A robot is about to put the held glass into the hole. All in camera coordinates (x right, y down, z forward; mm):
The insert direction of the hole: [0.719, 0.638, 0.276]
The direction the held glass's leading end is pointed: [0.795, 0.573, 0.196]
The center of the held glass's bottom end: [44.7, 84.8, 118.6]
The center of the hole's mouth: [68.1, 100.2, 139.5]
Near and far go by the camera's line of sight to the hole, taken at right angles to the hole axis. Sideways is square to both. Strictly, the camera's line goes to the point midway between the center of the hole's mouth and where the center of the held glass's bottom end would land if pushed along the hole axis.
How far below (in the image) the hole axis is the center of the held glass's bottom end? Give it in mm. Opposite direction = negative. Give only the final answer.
7.7

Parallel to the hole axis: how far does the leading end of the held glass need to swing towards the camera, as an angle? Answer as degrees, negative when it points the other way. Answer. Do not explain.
-6

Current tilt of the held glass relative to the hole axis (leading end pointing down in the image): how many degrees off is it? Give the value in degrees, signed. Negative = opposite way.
-4

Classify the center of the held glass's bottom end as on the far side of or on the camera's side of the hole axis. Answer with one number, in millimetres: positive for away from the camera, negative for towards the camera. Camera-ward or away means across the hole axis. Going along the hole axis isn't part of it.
-10.5
